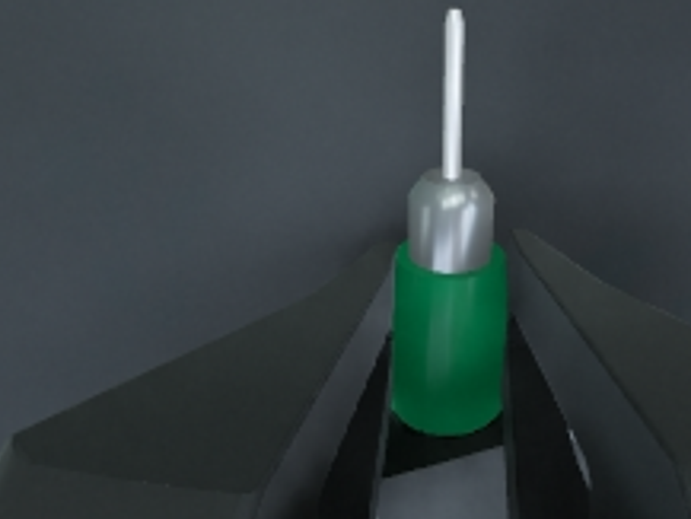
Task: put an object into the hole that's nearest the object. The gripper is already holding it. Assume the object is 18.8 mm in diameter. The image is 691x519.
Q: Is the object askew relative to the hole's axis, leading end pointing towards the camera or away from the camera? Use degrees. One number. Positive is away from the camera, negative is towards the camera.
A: 4

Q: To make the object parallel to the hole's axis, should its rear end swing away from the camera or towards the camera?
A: Away

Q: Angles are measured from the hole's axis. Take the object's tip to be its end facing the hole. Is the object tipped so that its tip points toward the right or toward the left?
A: Its tip points toward the left.

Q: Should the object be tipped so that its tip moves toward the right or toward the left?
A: Its tip should move toward the right.
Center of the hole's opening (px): (450, 403)
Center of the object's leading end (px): (446, 402)
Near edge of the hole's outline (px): (455, 438)
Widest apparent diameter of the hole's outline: 117 px
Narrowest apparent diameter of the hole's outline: 66 px
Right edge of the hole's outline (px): (507, 394)
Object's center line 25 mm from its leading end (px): (449, 266)
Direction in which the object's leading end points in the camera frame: [-0.01, 0.90, 0.43]
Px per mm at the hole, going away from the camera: 3.4
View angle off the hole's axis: 56°
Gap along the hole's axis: 1 mm
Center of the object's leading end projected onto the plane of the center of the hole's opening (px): (447, 409)
